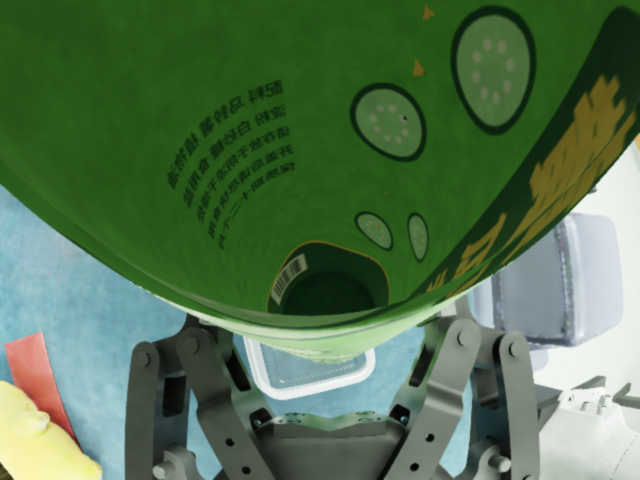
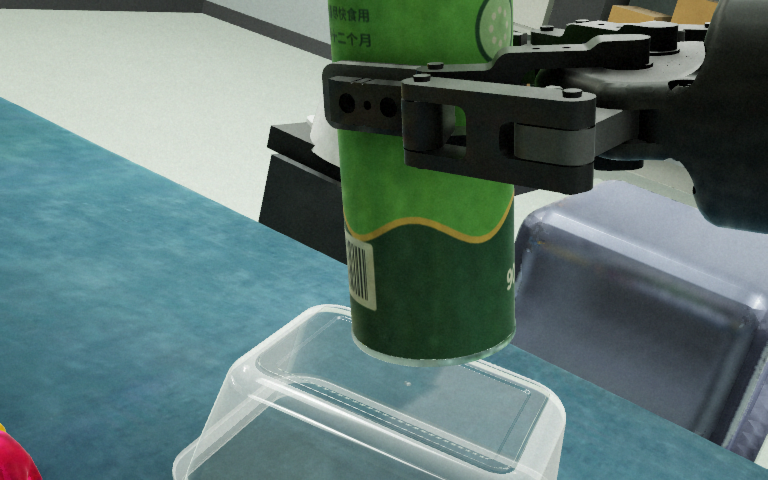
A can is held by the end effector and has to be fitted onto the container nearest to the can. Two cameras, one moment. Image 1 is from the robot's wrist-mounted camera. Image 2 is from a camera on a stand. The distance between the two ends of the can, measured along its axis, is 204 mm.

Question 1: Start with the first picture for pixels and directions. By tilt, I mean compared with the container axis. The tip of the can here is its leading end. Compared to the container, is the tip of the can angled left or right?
Right.
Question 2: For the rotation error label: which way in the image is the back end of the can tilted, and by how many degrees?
Left, 8.5°
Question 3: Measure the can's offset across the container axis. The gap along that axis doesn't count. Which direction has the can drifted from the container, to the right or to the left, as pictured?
It has drifted to the right.
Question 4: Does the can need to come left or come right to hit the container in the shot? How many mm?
Left, 15.6 mm
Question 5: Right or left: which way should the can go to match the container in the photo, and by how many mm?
Left, 15.6 mm
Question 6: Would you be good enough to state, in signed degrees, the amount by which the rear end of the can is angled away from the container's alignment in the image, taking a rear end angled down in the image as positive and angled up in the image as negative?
-14.0°
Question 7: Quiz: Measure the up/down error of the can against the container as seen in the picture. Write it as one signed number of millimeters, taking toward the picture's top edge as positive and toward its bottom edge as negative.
+2.4 mm
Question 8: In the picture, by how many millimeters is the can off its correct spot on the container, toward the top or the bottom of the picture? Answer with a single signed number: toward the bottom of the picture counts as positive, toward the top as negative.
-2.4 mm
